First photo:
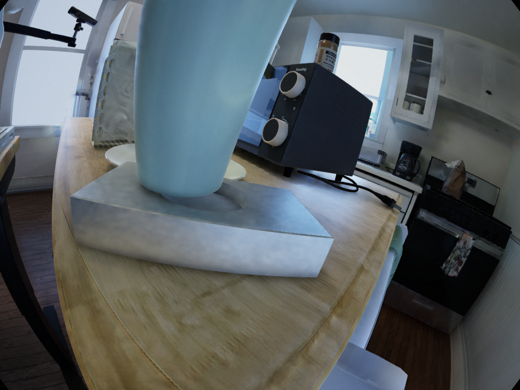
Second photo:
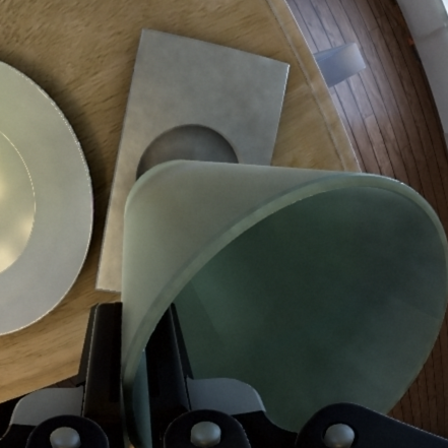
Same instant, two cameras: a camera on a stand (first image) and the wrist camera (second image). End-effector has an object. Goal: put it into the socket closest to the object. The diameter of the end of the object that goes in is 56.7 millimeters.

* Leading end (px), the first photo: [179, 177]
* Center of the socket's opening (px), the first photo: [204, 190]
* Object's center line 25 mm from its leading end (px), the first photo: [184, 139]
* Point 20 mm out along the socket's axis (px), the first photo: [209, 159]
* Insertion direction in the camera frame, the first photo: [-0.24, 0.92, 0.30]
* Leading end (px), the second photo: [177, 212]
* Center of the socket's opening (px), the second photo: [192, 180]
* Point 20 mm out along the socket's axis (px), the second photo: [200, 187]
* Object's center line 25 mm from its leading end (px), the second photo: [191, 228]
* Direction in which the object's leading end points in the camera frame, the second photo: [-0.22, -0.16, 0.96]
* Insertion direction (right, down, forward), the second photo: [-0.12, -0.13, 0.98]
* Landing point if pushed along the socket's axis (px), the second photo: [176, 210]
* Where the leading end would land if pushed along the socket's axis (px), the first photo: [178, 184]

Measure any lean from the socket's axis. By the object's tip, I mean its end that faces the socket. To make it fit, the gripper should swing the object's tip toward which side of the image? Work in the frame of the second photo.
Right

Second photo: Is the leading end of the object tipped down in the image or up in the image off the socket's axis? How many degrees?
2 degrees up

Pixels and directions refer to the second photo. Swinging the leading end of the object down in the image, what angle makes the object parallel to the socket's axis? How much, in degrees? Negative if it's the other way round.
2

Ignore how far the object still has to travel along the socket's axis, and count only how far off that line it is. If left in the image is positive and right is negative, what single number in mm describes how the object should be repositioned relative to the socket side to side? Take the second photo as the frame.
-8.1 mm

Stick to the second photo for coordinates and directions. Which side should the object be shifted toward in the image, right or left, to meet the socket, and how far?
Right, 8.1 mm

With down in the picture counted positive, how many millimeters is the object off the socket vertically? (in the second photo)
15.6 mm

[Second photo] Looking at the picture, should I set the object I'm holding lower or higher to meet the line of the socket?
higher

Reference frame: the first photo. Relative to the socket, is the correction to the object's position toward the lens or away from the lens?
Toward the lens

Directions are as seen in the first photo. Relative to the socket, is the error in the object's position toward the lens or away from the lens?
Away from the lens
